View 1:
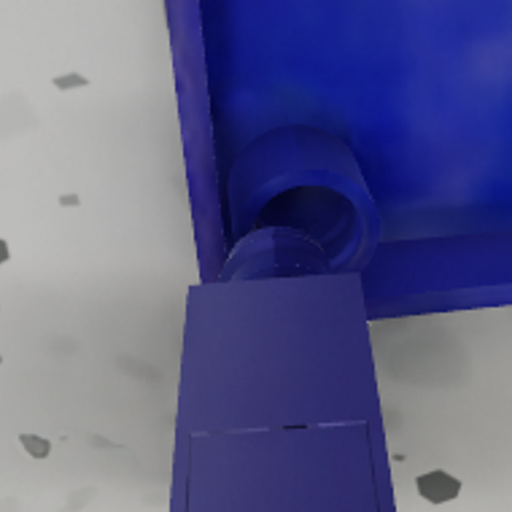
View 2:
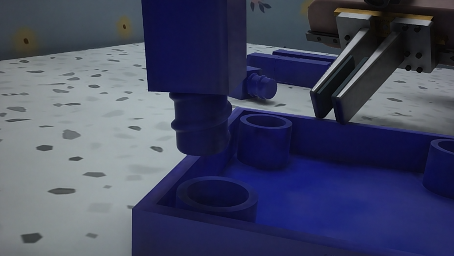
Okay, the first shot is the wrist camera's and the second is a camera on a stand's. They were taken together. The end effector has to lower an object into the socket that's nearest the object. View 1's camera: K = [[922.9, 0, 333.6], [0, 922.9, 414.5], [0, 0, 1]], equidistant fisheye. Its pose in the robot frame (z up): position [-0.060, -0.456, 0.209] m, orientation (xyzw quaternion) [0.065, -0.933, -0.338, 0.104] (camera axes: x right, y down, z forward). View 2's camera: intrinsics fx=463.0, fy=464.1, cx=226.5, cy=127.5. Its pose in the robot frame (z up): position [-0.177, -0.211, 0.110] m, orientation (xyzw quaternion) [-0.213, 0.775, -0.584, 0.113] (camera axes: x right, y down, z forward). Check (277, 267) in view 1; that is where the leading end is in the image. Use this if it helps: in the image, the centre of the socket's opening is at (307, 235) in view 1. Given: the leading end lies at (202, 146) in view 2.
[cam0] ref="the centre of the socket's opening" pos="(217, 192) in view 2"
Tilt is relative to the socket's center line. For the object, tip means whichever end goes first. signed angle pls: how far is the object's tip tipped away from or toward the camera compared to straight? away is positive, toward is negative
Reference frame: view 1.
-2°
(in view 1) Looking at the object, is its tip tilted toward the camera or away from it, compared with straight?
toward
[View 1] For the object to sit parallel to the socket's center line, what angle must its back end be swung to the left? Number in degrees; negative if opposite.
-5
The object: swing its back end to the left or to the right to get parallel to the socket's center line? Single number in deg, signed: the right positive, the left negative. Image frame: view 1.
5
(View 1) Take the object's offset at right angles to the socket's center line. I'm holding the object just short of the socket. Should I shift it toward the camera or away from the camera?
I should shift it away from the camera.
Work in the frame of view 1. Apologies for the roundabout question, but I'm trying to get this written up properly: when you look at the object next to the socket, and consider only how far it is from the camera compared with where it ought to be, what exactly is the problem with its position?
It's too close to the camera
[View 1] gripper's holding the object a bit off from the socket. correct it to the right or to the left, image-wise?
to the right
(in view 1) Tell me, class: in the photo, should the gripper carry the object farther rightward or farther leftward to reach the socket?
It should carry it farther rightward.
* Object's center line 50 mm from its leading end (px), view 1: (283, 439)
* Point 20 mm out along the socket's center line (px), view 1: (319, 282)
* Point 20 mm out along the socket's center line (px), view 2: (221, 145)
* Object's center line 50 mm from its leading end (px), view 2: (197, 17)
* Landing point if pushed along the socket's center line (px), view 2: (200, 186)
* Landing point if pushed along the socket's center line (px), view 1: (269, 227)
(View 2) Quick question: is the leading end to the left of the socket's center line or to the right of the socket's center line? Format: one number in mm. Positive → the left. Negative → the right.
7
